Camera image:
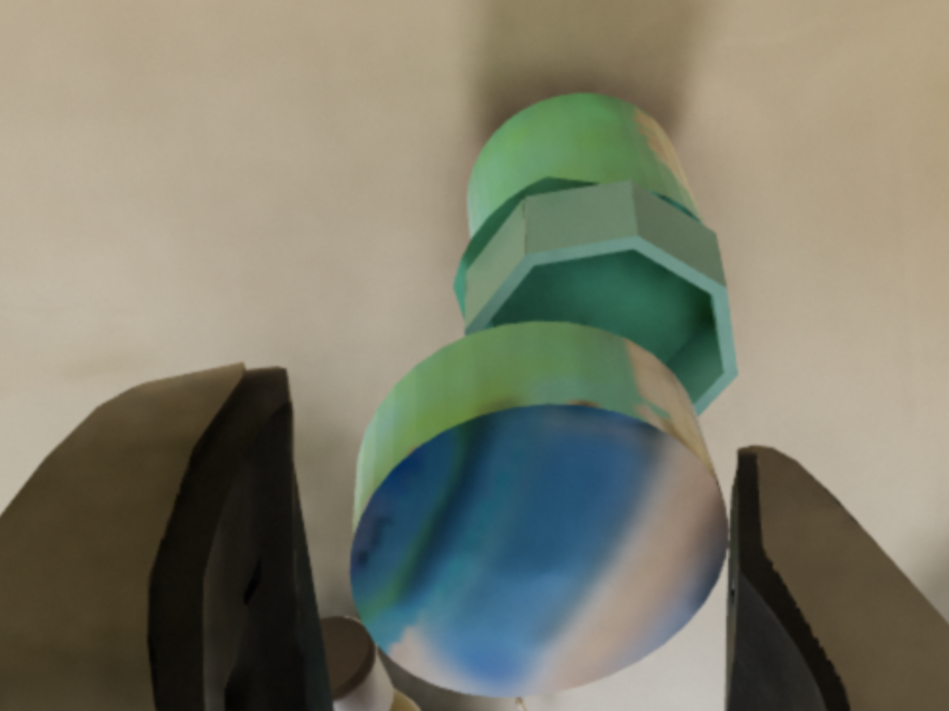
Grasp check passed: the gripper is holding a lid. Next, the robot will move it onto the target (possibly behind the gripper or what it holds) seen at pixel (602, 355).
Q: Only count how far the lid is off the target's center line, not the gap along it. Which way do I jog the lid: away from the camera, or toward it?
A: away
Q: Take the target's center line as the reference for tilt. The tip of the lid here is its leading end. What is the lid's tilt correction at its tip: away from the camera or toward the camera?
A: The tip needs 6° toward the camera.
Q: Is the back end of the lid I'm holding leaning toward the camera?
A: Yes.
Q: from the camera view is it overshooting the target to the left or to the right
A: to the left
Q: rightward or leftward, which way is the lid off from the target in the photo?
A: leftward
